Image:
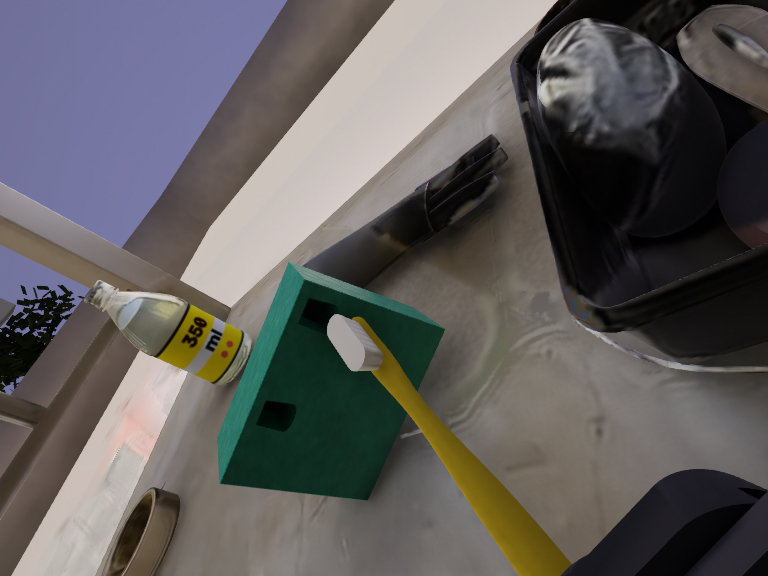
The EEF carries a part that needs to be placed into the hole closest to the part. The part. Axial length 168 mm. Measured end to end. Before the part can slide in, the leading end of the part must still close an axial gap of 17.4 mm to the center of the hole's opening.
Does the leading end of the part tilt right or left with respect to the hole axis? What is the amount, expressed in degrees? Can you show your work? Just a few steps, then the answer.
Leading end at (342, 321)
50 mm back along its center line: (404, 405)
If it were straight, that would be at (388, 373)
The difference has a component of 19.7 px right
At about 2.91 px/mm, that's 19.7 / 2.91 = 6.8 mm
Its rear end leans asin(6.8 / 50) = 8° that way, so its leading end points left
So: 8° left
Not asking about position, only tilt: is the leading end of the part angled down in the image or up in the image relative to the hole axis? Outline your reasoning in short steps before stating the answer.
Leading end at (342, 321)
50 mm back along its center line: (404, 405)
If it were straight, that would be at (388, 373)
The difference has a component of 38.9 px down in the image
At about 2.78 px/mm, that's 38.9 / 2.78 = 14.0 mm
Its rear end leans asin(14.0 / 50) = 16° that way, so its leading end points up in the image
So: up
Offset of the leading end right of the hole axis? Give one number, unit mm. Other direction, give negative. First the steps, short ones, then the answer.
Leading end at (342, 321), hole at (319, 316)
Gap along the axis ≈ 17.4 mm
Pushed straight in, it lands at (331, 309)
Its miss has a component of 11.7 px right
Scale that way ≈ 2.18 px/mm
Offset = 11.7 / 2.18 = 5.4 mm
So: +5.4
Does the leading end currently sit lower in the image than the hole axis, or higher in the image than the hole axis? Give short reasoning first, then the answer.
Leading end at (342, 321), hole at (319, 316)
Gap along the axis ≈ 17.4 mm
Pushed straight in, it lands at (331, 309)
Its miss has a component of 5.5 px up in the image
Scale that way ≈ 2.1 px/mm
Offset = 5.5 / 2.1 = 2.6 mm
So: higher
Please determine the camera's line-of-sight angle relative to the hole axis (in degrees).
23
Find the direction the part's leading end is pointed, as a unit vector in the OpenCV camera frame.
[-0.48, -0.50, 0.72]
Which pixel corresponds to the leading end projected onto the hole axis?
(330, 329)
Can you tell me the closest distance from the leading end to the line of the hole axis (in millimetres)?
6.0
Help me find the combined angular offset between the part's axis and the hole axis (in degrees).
18
